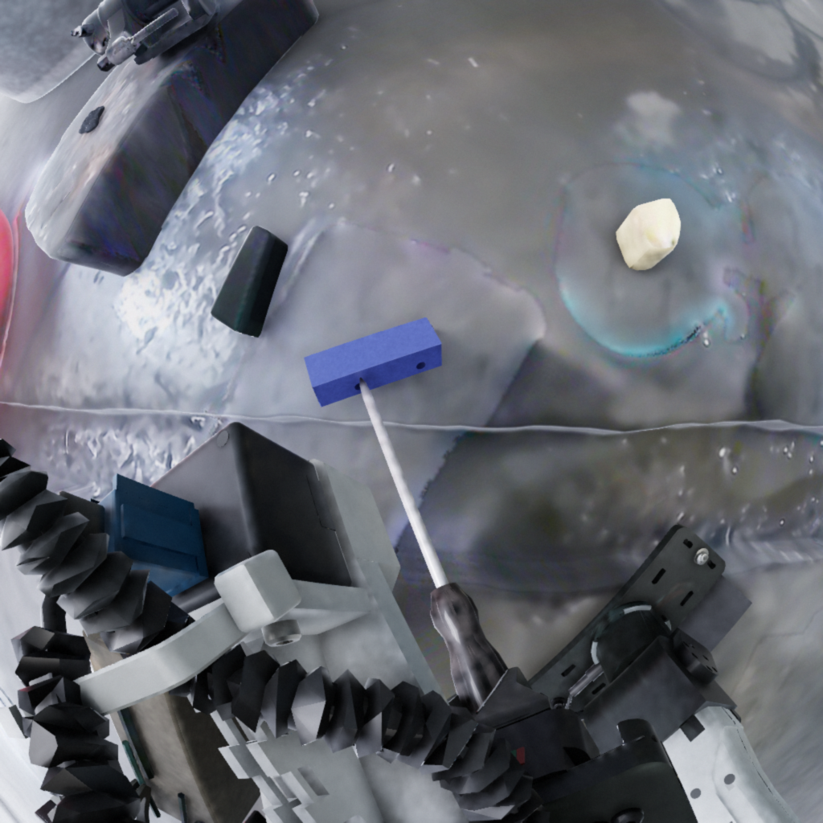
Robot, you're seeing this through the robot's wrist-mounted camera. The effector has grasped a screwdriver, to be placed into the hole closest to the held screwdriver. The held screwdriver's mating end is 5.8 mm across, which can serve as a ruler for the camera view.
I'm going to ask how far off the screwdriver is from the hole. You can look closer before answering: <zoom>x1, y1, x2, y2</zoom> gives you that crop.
<zoom>320, 330, 420, 430</zoom>
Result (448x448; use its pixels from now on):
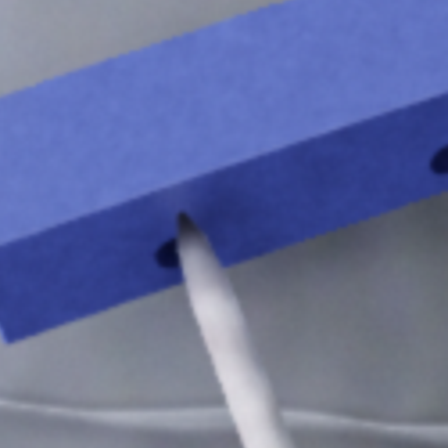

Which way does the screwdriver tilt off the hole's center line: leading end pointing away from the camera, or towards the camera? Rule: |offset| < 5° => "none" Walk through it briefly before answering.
Leading end at [181, 215]
30 mm back along its center line: [238, 363]
If it were straight, that would be at [246, 383]
The difference has a component of 19.2 px towards the camera
At about 4.29 px/mm, that's 19.2 / 4.29 = 4.5 mm
Its tail end leans asin(4.5 / 30) = 9° that way, so its leading end points away from the camera
Final answer: away

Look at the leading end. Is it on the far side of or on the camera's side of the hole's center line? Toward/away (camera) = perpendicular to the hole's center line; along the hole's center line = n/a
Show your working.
Leading end at [181, 215], hole at [177, 252]
Gap along the axis ≈ 0.8 mm
Pushed straight in, it lands at [180, 211]
Its miss has a component of 37.7 px towards the camera
Scale that way ≈ 4.38 px/mm
Offset = 37.7 / 4.38 = 8.6 mm
Final answer: camera's side
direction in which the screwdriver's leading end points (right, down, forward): [-0.33, -0.69, 0.65]
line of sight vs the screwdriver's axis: 43°
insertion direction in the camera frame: [-0.35, -0.77, 0.53]
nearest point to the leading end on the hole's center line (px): [178, 256]
